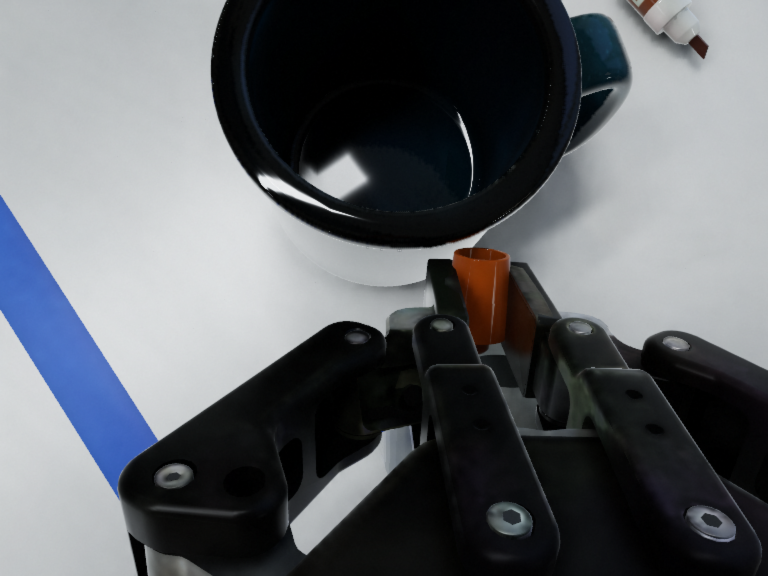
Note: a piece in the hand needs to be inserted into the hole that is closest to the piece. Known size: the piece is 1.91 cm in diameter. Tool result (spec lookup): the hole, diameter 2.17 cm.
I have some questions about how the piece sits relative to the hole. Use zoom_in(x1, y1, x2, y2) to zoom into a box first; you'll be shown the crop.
zoom_in(350, 170, 590, 410)
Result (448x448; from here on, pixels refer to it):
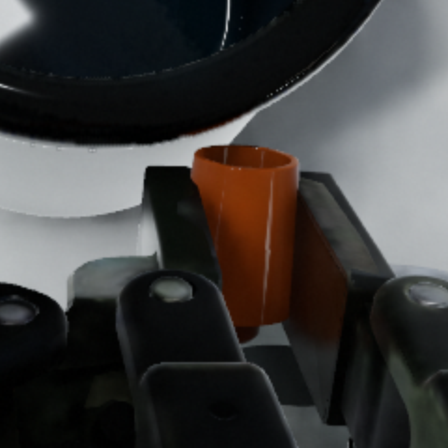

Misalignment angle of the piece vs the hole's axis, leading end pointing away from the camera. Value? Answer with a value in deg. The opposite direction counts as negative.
-1

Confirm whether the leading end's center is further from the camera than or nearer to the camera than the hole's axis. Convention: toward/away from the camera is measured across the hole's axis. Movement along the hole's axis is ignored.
Nearer

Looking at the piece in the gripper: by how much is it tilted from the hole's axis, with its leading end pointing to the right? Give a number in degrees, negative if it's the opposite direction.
-1
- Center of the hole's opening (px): x=286, y=373
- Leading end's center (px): x=228, y=335
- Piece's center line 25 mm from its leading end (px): x=244, y=179
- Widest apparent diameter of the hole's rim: 141 px
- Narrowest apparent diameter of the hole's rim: 59 px
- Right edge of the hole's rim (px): x=357, y=381
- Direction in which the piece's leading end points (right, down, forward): [-0.05, 0.95, 0.30]
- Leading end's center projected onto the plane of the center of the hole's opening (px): x=225, y=374
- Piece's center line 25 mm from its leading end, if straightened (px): x=240, y=180
